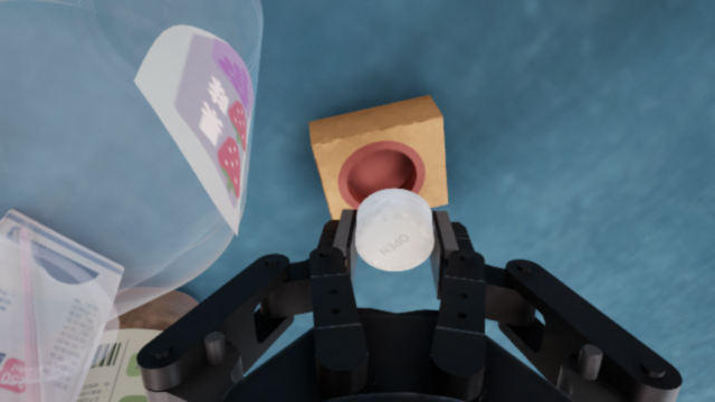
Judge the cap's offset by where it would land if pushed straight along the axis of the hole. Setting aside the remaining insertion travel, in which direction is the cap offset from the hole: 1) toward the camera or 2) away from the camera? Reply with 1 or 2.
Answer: 2
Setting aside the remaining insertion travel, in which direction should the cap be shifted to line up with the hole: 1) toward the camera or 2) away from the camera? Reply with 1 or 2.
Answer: 1
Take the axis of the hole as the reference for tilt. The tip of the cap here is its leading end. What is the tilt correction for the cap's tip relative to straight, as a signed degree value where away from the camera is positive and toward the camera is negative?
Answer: -4°
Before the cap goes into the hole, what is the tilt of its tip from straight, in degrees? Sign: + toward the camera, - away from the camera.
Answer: -4°
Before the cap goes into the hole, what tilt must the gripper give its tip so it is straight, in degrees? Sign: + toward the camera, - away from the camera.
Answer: +4°
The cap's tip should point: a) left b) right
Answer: a
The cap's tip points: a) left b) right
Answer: b
